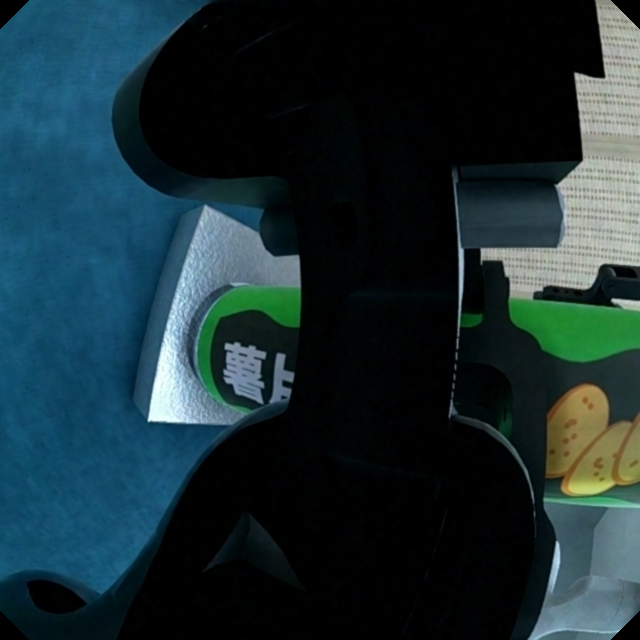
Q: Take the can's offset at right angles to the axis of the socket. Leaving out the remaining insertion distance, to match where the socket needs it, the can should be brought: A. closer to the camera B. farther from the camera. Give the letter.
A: B

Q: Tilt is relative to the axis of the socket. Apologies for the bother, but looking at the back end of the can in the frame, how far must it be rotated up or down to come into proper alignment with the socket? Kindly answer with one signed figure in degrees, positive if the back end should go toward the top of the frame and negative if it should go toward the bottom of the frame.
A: -3°

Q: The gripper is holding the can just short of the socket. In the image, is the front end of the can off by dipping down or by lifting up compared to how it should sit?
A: down

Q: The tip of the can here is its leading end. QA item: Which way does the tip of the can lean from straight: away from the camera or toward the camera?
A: The tip leans 5° toward the camera.

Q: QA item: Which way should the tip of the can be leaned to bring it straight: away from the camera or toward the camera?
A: The tip should be leaned 5° away from the camera.

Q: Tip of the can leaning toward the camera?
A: Yes

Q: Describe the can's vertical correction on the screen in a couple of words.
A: Move it up

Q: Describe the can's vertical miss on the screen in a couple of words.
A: Too far down

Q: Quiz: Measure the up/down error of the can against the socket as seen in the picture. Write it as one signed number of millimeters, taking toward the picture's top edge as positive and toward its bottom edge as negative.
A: -2 mm
